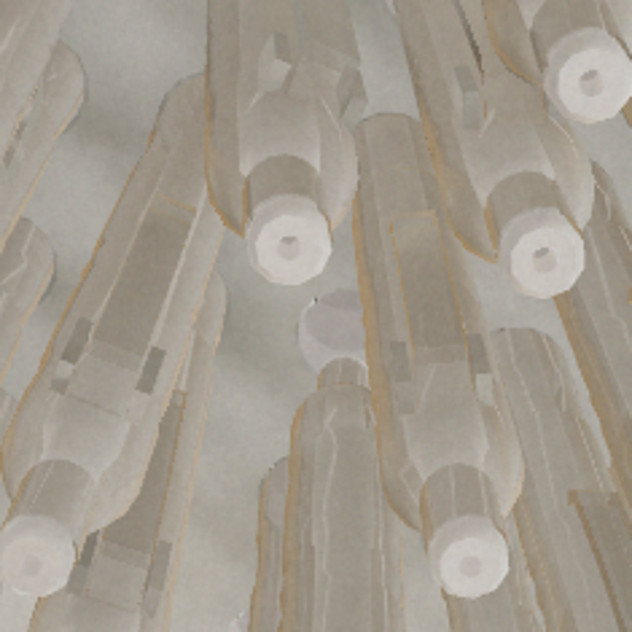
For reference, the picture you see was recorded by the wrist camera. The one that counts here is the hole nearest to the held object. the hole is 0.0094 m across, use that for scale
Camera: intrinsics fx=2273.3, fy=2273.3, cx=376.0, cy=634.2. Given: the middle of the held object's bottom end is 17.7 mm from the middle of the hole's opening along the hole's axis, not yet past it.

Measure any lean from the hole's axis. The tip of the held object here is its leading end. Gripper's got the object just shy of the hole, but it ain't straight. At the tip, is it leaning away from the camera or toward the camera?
Away

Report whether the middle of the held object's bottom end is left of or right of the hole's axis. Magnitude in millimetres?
0.2 mm left

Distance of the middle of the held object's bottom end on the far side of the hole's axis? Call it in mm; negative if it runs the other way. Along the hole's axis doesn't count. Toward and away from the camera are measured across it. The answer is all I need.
-3.4

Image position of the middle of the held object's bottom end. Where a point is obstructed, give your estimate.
(344, 374)

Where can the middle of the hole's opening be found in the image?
(347, 339)

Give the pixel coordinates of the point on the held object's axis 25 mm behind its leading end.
(343, 480)

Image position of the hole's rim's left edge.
(298, 338)

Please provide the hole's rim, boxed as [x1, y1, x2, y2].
[299, 293, 395, 384]

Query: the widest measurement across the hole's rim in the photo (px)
97

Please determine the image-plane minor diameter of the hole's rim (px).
91

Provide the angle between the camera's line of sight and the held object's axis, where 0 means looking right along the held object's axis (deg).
20

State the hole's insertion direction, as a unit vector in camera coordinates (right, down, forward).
[0.00, -0.47, 0.88]

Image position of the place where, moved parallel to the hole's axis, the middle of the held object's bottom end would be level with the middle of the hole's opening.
(346, 306)

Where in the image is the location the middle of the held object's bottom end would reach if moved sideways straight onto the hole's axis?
(346, 408)
